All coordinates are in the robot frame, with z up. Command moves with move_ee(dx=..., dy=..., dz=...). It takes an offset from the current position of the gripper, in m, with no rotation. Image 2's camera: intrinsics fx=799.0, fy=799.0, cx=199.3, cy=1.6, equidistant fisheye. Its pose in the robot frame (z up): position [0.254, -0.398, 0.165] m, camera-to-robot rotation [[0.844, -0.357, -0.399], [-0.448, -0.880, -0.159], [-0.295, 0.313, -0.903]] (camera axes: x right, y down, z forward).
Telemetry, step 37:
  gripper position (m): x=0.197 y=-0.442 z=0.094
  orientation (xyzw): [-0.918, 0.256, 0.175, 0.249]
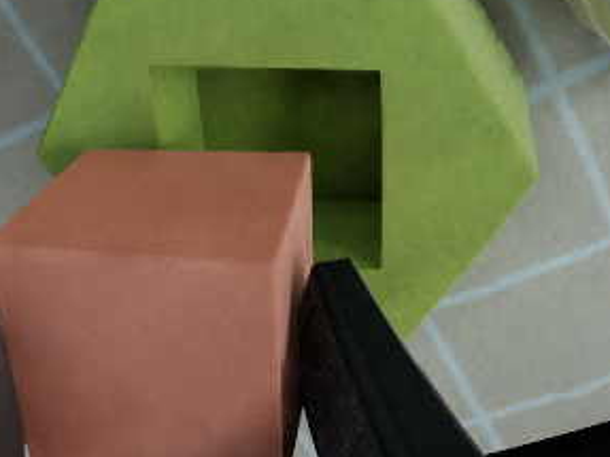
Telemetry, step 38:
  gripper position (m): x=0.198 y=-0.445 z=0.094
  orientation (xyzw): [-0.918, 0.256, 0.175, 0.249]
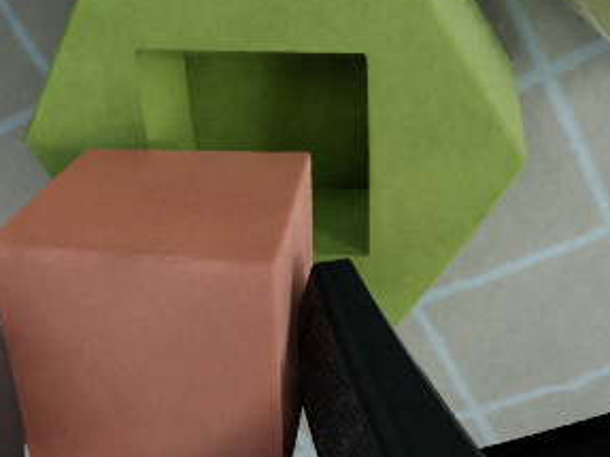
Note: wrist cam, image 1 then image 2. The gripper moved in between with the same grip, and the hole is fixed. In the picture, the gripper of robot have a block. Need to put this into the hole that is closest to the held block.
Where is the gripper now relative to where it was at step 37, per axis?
x=0.001 y=-0.003 z=0.000
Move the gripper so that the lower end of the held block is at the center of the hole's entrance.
move_ee(dx=0.011, dy=0.009, dz=-0.009)
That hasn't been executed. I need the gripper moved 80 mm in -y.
move_ee(dx=0.000, dy=-0.080, dz=0.000)
